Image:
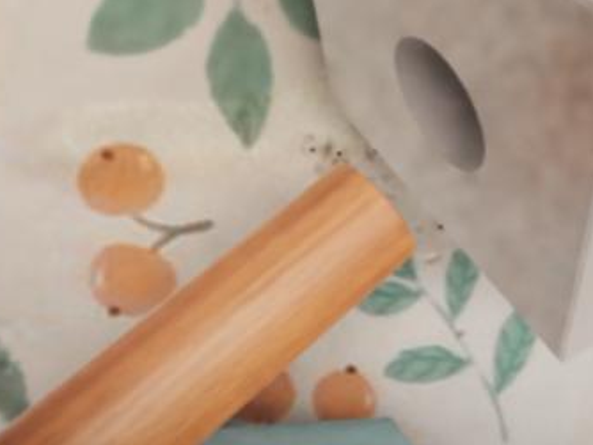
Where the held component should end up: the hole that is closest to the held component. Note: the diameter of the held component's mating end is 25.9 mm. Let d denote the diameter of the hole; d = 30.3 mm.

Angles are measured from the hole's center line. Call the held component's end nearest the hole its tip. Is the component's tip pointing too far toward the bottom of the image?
No
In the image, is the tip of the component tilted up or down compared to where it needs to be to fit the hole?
up
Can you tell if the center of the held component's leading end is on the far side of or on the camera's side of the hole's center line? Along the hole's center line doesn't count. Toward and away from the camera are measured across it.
Far side
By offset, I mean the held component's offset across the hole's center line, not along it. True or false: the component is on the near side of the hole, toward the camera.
False
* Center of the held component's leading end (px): x=375, y=207
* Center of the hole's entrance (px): x=436, y=104
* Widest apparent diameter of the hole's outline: 151 px
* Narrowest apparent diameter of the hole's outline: 59 px
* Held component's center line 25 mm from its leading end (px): x=288, y=280
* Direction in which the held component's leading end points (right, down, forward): [0.78, -0.61, 0.15]
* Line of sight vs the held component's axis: 76.2°
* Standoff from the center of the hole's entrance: 17 mm
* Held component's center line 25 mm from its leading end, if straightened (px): x=275, y=261
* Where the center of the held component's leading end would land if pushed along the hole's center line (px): x=441, y=172
